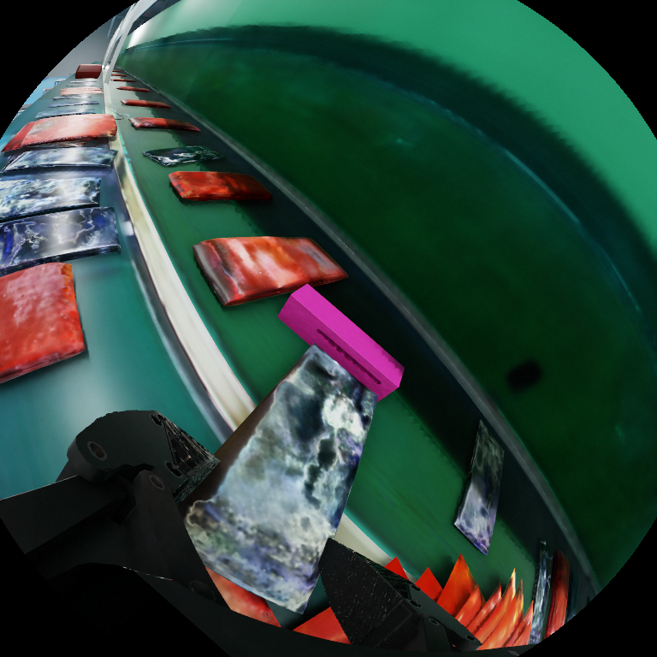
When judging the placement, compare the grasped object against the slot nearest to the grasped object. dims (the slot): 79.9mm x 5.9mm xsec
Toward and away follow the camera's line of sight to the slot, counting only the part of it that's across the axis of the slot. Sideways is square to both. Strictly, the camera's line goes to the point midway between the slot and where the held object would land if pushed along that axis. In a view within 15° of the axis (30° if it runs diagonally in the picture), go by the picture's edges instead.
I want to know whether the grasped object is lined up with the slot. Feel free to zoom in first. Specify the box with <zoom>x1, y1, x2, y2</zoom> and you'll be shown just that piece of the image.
<zoom>120, 280, 470, 630</zoom>
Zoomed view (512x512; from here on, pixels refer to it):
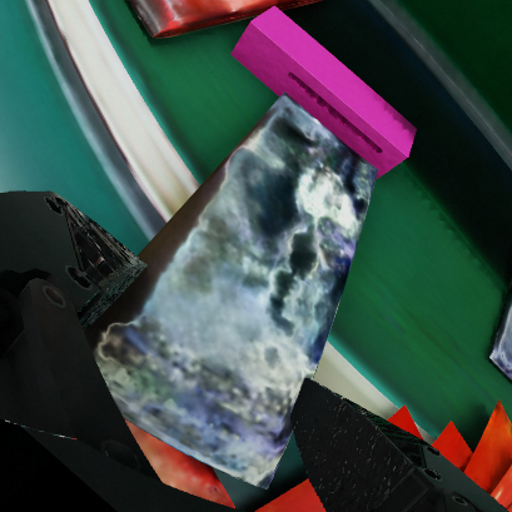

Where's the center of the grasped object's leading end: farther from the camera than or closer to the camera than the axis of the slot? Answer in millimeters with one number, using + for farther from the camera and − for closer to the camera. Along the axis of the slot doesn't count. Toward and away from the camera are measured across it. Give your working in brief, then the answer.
Leading end at (331, 132), slot at (335, 114)
Gap along the axis ≈ 8.6 mm
Pushed straight in, it lands at (336, 125)
Its miss has a component of 8.9 px farther from the camera
Scale that way ≈ 1.19 px/mm
Offset = 8.9 / 1.19 = 7.5 mm
Answer: 7.5

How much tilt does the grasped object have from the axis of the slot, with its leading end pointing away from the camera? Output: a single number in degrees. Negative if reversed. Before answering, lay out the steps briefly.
Leading end at (331, 132)
50 mm back along its center line: (308, 177)
If it were straight, that would be at (299, 184)
The difference has a component of 9.5 px closer to the camera
At about 1.19 px/mm, that's 9.5 / 1.19 = 8.0 mm
Its rear end leans asin(8.0 / 50) = 9° that way, so its leading end points farther from the camera
Answer: 9
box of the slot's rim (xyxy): [288, 72, 381, 152]
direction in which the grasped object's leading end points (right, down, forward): [0.30, -0.34, 0.89]
